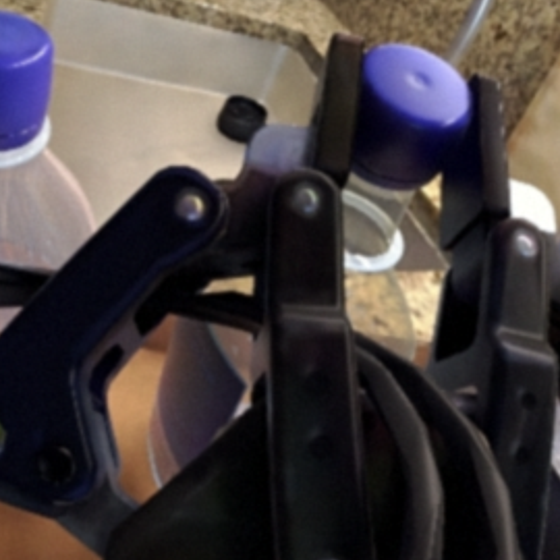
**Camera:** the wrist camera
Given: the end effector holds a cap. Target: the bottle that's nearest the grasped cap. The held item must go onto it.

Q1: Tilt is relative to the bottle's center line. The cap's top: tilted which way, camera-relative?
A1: Toward the camera.
